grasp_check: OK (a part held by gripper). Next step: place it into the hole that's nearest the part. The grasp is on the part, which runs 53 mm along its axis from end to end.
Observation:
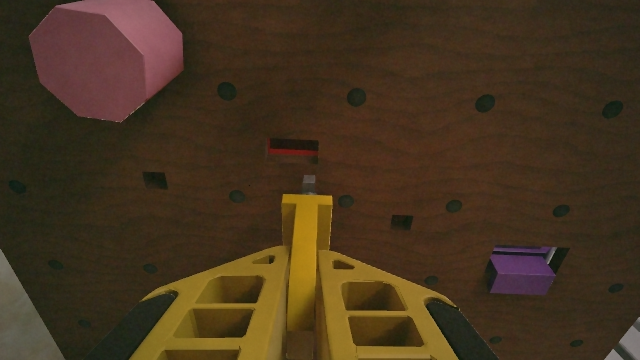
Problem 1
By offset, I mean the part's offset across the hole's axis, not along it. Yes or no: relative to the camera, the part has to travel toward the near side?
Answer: Yes
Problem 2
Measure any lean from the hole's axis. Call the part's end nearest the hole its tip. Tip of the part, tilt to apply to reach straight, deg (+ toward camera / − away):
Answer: -3.8°
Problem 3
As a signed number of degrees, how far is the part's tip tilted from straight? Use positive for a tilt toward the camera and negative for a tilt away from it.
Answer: +3.8°
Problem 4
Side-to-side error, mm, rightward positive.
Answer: 7.2 mm
